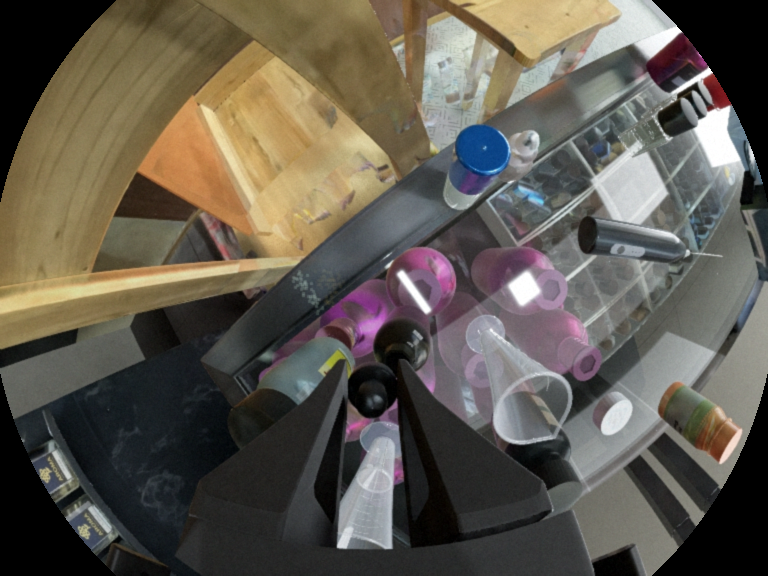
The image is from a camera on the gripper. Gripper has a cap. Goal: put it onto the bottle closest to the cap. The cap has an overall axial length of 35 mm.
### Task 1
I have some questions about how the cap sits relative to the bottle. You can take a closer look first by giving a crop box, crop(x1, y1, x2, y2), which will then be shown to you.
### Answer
crop(300, 330, 450, 480)
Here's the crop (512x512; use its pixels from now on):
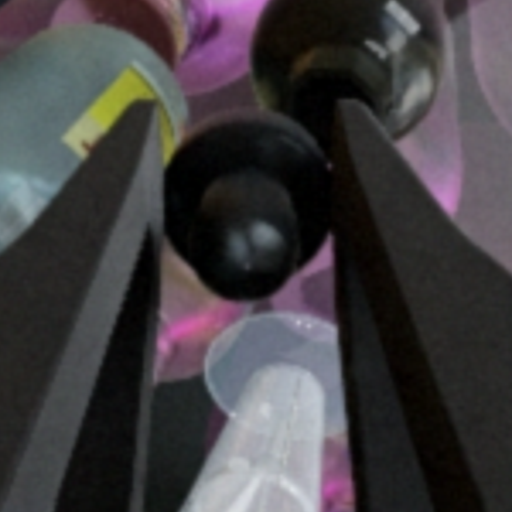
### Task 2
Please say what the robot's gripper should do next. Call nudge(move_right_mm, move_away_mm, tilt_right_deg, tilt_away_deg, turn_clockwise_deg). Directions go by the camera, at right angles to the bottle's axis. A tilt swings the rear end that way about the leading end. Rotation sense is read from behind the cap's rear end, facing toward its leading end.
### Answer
nudge(7.7, -4.7, -5, 17, 0)
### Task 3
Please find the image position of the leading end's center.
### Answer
x=248, y=184
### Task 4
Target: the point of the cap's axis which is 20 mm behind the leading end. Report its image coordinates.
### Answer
x=245, y=224
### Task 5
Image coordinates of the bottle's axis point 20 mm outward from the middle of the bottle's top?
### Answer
x=312, y=175
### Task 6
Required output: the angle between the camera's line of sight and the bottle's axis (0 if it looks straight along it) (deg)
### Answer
24
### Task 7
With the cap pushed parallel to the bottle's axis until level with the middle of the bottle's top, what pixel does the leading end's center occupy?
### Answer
x=273, y=126
